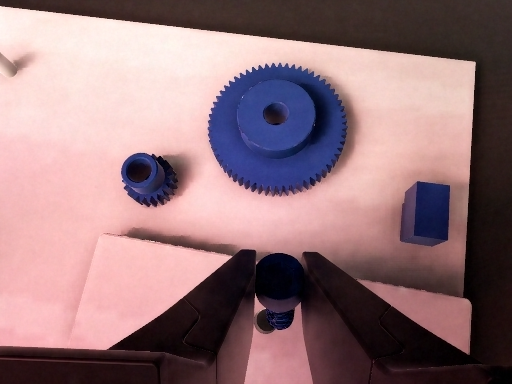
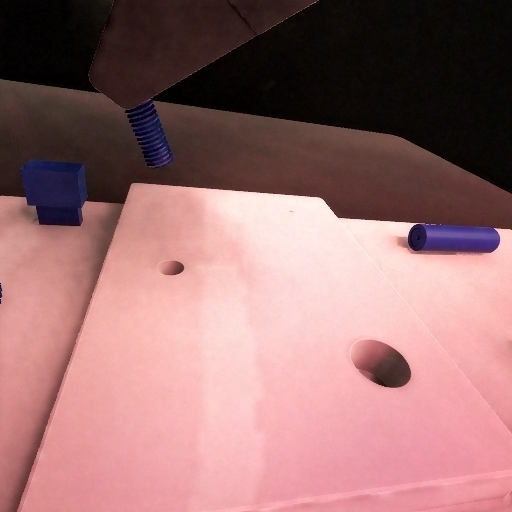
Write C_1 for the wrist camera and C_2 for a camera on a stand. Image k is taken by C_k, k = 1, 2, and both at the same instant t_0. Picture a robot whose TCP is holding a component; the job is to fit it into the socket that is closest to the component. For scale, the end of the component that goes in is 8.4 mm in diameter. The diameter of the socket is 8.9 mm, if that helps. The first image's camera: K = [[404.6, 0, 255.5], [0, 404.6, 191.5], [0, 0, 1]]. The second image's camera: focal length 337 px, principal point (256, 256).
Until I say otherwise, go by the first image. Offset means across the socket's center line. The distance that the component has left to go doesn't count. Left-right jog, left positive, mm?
5.9 mm
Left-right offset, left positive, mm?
-5.9 mm
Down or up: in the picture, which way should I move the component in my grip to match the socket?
down
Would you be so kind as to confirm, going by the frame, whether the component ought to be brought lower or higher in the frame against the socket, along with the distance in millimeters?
Lower, 2.7 mm
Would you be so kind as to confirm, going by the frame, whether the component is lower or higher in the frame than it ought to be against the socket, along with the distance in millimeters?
Higher, 2.7 mm
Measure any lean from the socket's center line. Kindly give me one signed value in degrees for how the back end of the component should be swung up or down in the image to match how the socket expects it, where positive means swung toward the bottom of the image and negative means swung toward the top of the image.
+22°
